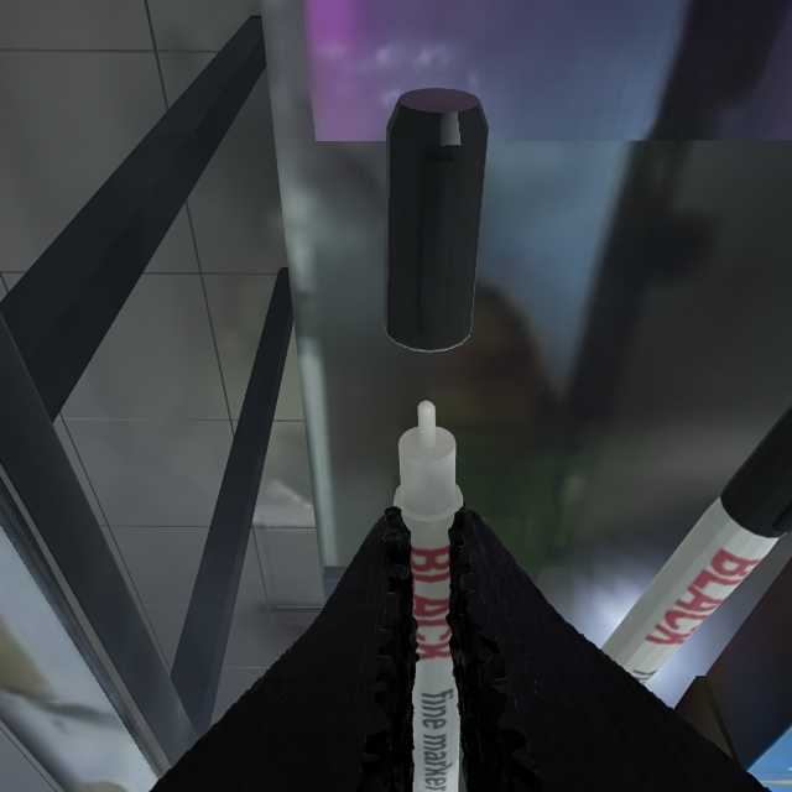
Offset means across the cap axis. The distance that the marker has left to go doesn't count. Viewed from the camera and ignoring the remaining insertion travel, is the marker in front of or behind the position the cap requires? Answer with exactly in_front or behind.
in_front

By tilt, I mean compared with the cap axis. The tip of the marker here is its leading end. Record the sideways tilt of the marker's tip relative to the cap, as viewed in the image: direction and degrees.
Left, 3.5°

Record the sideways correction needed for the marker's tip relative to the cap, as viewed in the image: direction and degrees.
Right, 3.5°

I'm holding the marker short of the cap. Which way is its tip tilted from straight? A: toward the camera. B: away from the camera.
B
